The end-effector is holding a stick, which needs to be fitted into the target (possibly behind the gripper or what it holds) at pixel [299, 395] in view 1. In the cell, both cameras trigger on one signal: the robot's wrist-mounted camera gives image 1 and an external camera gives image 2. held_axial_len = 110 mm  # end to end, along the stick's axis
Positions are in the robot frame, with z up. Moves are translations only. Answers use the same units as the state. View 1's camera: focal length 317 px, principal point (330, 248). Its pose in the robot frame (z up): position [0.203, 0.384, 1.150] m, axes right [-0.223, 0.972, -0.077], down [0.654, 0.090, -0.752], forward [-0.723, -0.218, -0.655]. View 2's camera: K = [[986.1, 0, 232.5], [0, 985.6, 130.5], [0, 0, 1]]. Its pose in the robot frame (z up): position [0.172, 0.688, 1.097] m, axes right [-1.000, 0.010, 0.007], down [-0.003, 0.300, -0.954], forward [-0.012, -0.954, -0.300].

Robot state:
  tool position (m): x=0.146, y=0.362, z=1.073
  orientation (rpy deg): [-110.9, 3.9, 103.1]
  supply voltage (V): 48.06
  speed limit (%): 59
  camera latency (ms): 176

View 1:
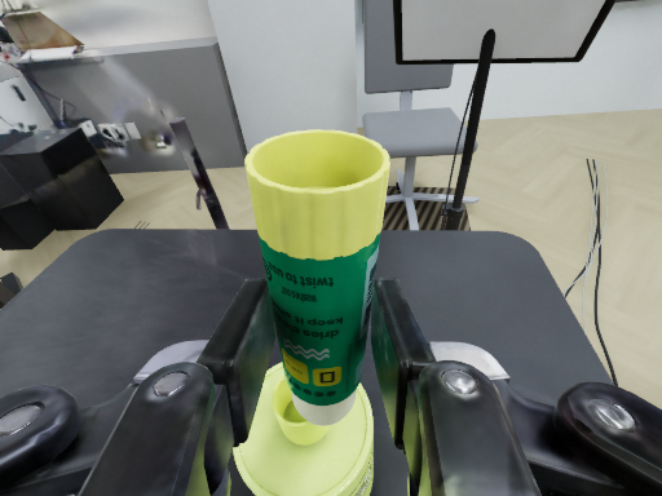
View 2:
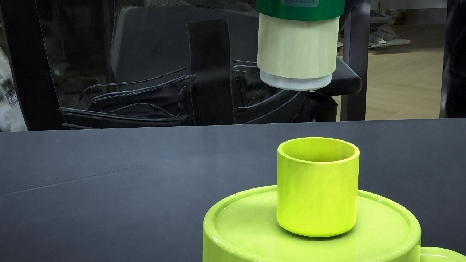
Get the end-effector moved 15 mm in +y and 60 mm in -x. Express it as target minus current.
x=-0.060, y=0.015, z=0.000
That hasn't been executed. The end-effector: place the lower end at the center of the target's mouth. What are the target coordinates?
x=0.135, y=0.343, z=1.041
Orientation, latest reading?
[-110.9, 3.9, 103.1]
